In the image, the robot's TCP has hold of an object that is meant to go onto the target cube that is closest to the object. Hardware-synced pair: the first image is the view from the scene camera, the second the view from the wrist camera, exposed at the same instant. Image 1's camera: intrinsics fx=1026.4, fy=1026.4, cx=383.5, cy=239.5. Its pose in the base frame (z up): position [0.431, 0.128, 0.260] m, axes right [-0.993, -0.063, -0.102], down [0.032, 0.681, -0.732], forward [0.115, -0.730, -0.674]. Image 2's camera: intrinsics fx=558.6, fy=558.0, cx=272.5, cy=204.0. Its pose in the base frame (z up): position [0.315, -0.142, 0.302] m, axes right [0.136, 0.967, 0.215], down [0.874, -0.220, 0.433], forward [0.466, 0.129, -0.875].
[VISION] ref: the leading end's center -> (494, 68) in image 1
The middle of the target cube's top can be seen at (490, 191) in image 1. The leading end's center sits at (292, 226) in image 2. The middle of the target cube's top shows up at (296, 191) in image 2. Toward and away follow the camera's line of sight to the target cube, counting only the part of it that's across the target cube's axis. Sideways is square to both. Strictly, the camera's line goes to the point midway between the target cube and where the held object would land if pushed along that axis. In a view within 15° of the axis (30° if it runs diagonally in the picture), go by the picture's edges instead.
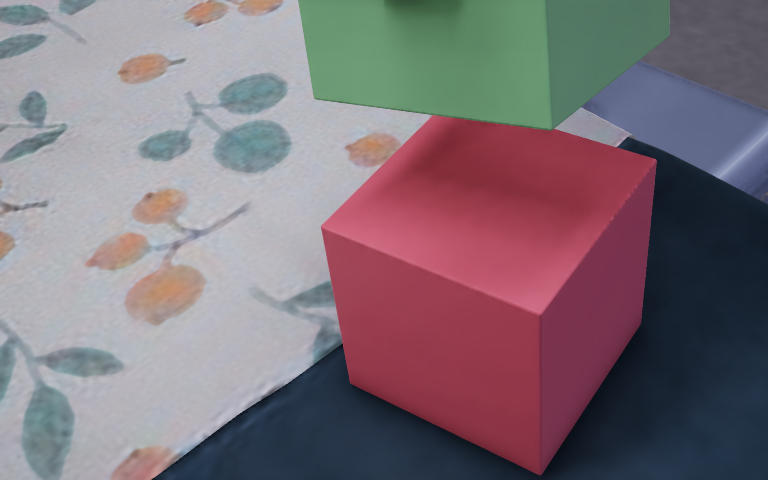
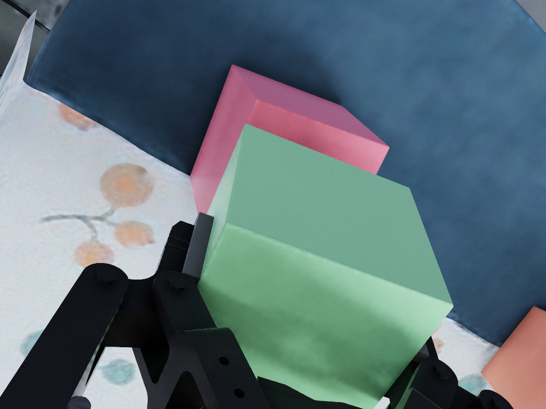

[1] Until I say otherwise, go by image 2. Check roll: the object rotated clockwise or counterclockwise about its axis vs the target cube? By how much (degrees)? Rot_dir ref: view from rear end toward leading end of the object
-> 1° counterclockwise

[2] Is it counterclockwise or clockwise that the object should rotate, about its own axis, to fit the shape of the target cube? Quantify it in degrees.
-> 1° clockwise

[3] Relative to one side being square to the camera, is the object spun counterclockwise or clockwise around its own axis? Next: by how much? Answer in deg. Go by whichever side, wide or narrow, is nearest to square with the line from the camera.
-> 24° clockwise

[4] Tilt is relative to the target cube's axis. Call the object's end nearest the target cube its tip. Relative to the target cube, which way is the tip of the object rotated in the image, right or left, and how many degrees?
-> Right, 15 degrees

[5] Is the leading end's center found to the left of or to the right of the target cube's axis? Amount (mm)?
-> 8.9 mm left

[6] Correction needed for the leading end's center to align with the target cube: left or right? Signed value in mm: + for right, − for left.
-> 8.9

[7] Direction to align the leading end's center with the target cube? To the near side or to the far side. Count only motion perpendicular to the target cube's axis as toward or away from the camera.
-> Far side

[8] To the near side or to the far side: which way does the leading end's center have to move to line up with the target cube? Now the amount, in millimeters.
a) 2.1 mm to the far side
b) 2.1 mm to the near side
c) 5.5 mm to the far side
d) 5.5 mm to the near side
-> c
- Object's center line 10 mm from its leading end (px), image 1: (491, 31)
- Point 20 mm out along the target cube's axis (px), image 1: (487, 135)
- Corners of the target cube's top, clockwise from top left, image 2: (256, 97), (391, 146), (329, 269), (200, 236)
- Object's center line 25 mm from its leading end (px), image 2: (292, 262)
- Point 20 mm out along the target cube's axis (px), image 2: (307, 209)
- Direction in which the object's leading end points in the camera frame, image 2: [0.03, -0.51, 0.86]
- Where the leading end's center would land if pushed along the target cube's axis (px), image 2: (274, 191)
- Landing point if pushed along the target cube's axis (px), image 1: (497, 168)
